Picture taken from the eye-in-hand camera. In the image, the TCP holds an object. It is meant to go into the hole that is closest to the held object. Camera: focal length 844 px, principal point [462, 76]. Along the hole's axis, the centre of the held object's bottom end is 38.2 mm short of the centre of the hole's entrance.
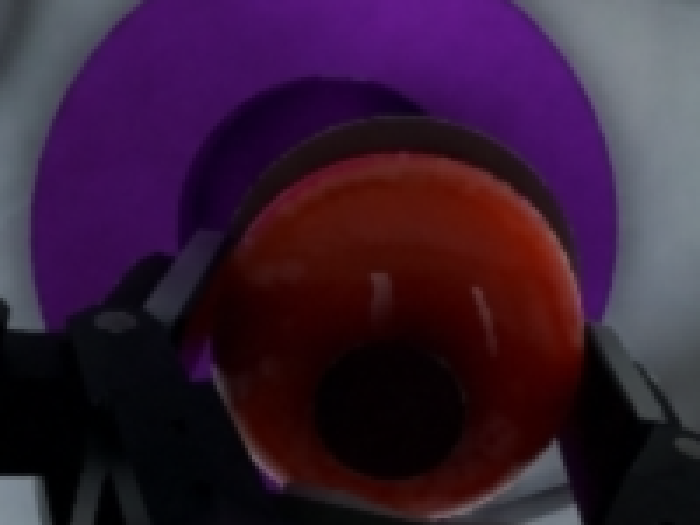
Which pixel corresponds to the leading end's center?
[402, 286]
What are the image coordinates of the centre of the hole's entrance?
[328, 224]
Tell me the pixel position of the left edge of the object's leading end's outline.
[221, 286]
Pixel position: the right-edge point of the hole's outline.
[478, 223]
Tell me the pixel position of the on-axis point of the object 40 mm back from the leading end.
[393, 408]
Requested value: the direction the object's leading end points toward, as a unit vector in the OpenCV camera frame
[-0.03, -0.23, 0.97]
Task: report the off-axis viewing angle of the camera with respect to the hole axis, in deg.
9°
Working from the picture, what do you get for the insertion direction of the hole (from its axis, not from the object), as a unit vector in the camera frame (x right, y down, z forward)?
[-0.05, 0.05, 1.00]
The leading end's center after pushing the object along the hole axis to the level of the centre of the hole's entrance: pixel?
[406, 255]
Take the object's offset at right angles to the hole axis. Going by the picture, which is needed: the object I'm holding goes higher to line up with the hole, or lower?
higher
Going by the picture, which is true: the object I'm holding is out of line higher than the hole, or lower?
lower
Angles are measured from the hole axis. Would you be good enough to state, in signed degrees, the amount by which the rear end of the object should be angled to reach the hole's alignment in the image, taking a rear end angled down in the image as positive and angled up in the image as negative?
-16°
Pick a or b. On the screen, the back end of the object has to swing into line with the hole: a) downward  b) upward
b
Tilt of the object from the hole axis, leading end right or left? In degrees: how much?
right, 1°
